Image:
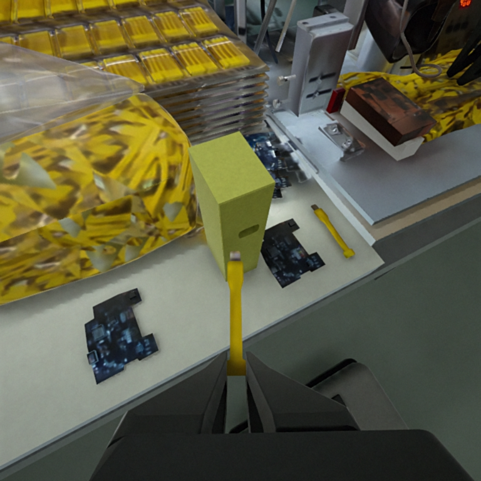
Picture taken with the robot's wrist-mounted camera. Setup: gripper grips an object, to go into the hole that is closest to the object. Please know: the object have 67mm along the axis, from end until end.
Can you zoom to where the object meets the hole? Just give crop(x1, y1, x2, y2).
crop(170, 190, 300, 320)
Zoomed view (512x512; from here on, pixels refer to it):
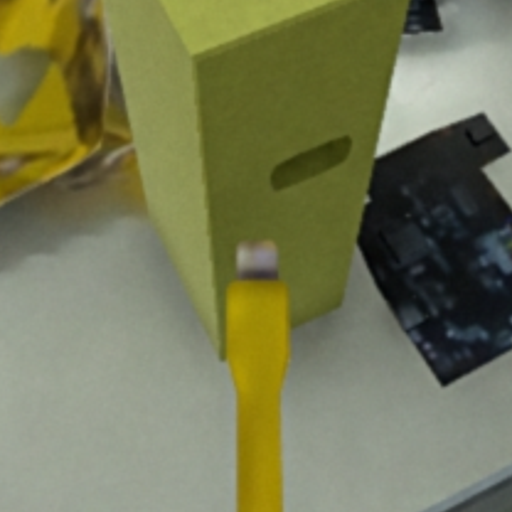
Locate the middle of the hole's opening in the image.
(310, 163)
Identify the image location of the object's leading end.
(257, 242)
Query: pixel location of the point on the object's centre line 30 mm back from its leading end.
(259, 435)
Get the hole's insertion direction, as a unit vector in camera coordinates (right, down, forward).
[-0.45, -0.80, 0.40]
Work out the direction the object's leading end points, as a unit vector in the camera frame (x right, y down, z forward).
[-0.02, -0.89, 0.45]
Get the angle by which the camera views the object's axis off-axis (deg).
66°
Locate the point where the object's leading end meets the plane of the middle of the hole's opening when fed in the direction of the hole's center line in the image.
(227, 186)
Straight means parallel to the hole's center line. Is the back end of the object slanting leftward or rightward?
It slants leftward.
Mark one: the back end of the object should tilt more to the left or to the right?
right
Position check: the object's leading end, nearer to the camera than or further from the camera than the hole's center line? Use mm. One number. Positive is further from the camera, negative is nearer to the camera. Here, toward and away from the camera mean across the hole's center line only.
-8.0
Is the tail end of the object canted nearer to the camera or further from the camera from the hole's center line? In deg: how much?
nearer, 6°
